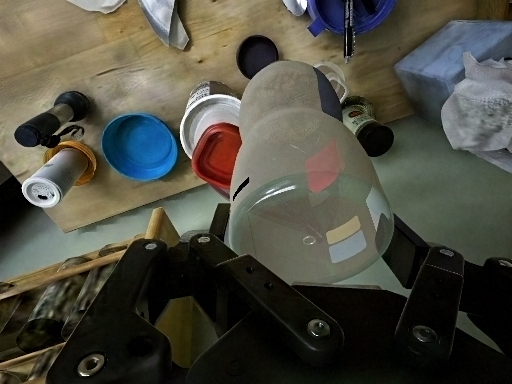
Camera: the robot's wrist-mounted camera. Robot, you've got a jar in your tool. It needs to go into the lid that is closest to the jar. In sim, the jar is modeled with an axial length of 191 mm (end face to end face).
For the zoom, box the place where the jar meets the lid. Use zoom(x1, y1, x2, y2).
zoom(210, 0, 470, 260)
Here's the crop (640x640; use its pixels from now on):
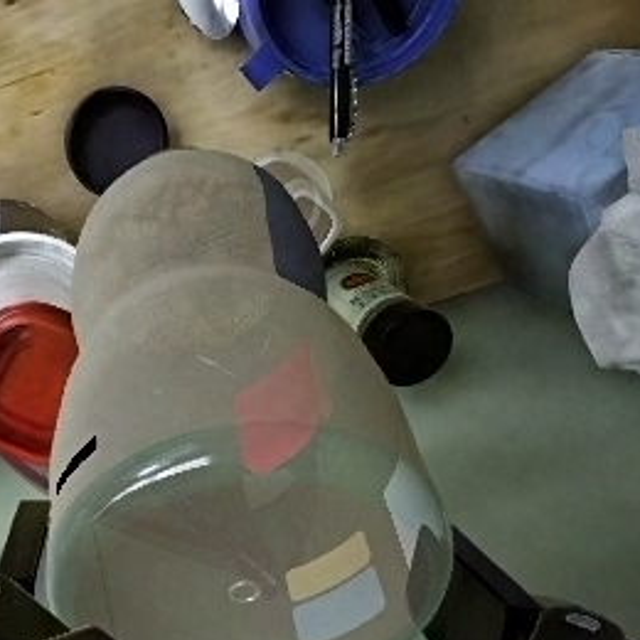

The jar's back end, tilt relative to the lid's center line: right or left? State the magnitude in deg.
Left, 8.1 degrees

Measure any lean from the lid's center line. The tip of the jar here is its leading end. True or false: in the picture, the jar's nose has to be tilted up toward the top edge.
False

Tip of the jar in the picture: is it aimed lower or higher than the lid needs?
higher

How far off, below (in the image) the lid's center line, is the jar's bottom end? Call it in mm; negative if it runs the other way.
6
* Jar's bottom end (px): [181, 221]
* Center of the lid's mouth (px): [118, 145]
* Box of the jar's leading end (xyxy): [110, 147, 254, 287]
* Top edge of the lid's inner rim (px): [118, 90]
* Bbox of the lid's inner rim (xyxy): [70, 91, 164, 195]
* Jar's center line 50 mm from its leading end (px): [191, 281]
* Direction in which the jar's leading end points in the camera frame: [0.01, -0.67, 0.74]

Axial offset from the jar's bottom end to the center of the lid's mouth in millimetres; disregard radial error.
Hard to tell from nearly end-on: probably 162 to 212 mm. A side view would help.
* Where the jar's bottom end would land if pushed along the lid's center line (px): [114, 155]
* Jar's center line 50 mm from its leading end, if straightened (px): [214, 253]
